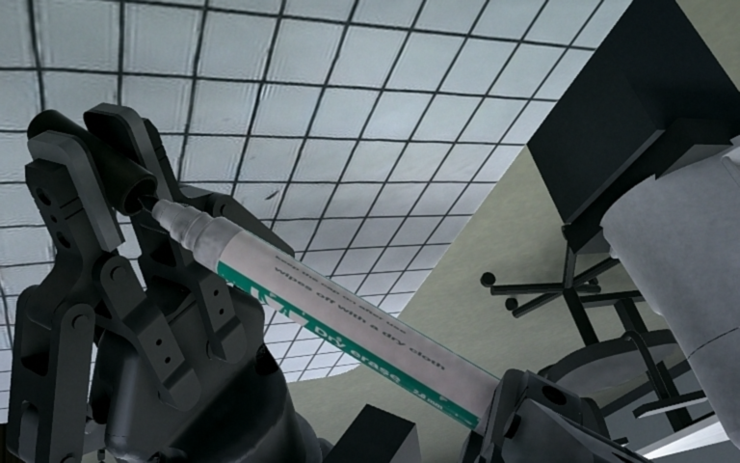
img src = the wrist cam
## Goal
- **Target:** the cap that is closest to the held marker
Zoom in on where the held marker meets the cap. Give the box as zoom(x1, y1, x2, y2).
zoom(110, 120, 250, 260)
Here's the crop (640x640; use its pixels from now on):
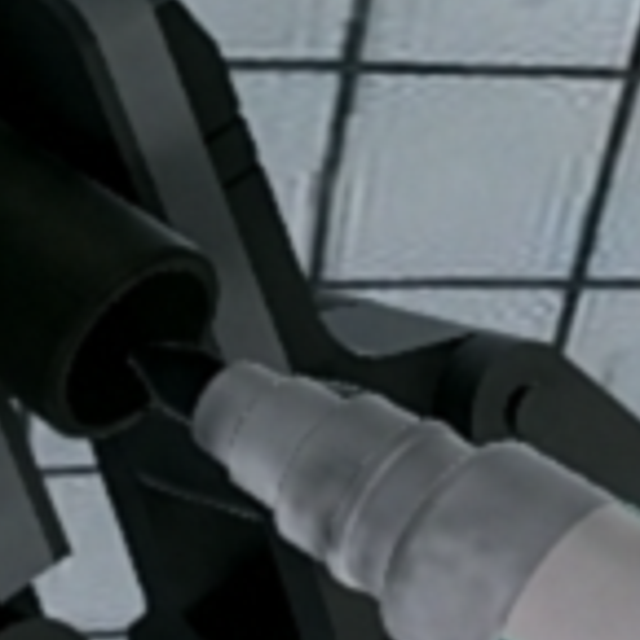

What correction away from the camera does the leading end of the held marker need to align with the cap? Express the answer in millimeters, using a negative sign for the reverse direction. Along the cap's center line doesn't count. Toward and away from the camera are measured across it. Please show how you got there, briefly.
Leading end at [135, 350], cap at [138, 348]
Gap along the axis ≈ 0.8 mm
Pushed straight in, it lands at [126, 343]
Its miss has a component of 11.7 px toward the camera
Scale that way ≈ 7.43 px/mm
Offset = 11.7 / 7.43 = 1.6 mm
Answer: 1.6
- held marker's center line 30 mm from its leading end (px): [483, 556]
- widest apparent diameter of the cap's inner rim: 188 px
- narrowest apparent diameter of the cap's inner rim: 95 px
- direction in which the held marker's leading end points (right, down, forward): [-0.85, -0.48, 0.22]
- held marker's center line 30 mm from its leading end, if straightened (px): [466, 586]
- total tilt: 5°
